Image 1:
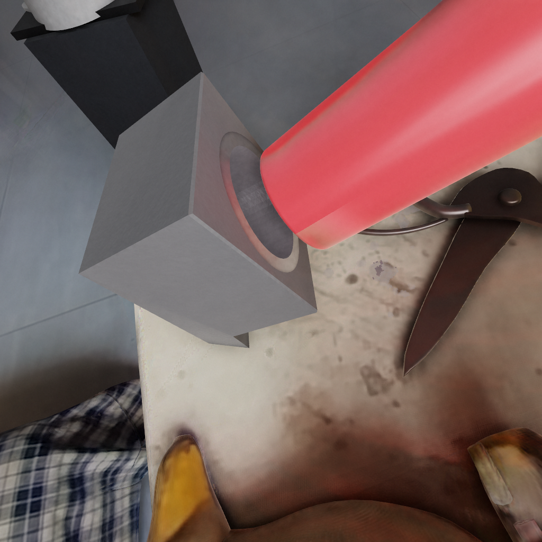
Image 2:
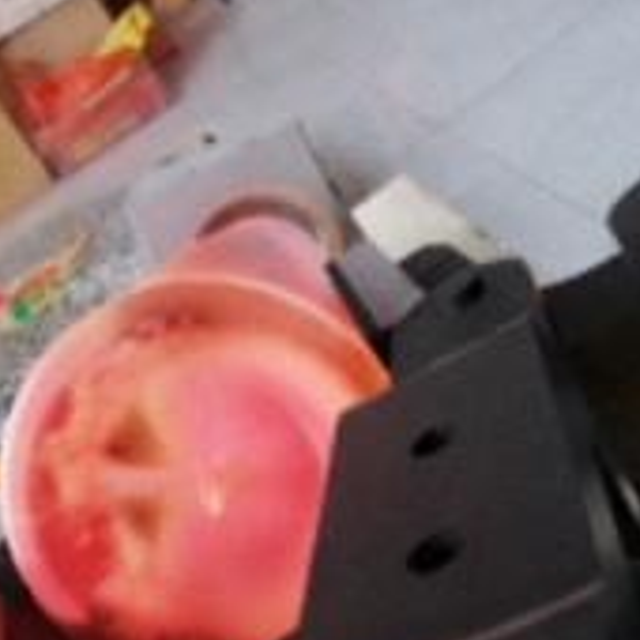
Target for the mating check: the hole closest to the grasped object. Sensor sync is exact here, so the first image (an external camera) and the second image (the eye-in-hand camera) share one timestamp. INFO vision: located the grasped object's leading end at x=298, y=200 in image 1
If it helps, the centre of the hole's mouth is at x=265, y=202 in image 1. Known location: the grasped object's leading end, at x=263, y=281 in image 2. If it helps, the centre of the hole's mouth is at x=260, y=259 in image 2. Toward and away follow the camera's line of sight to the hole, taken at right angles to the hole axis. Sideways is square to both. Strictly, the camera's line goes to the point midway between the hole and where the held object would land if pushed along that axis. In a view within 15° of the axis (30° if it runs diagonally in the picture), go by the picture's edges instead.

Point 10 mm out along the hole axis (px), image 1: x=292, y=189
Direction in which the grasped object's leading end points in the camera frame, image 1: [-0.73, 0.42, 0.55]
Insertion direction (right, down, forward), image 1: [-0.85, 0.32, 0.41]
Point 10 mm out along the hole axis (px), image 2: x=261, y=268
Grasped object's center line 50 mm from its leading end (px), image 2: x=258, y=301
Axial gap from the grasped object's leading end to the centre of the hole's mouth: 10 mm
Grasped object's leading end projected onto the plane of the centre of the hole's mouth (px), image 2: x=261, y=272
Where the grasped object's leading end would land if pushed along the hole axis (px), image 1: x=272, y=212

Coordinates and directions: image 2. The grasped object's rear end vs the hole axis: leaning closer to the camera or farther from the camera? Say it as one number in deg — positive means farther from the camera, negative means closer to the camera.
-12

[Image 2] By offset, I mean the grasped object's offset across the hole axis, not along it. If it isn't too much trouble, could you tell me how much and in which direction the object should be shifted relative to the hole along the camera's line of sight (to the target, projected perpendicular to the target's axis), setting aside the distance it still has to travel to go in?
4 mm toward the camera

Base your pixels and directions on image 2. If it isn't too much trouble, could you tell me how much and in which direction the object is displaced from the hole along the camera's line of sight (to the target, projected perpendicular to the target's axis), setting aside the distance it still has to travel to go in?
4 mm away from the camera

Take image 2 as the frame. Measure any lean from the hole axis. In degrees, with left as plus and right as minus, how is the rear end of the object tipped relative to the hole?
+2°

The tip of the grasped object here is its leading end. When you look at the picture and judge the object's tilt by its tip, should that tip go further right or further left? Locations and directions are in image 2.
The tip should go further left.

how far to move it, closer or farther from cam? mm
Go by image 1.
closer, 2 mm

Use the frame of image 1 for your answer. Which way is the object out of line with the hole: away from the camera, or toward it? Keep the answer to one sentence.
It is out of line away from the camera.

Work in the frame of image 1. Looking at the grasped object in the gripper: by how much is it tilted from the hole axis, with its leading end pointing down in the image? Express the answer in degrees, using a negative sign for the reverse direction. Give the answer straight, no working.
9

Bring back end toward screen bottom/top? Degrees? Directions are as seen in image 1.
Toward screen bottom, 9°

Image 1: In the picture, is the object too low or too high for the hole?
It's too low in the picture.

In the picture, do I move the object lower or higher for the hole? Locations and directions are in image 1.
Move it higher in the picture.
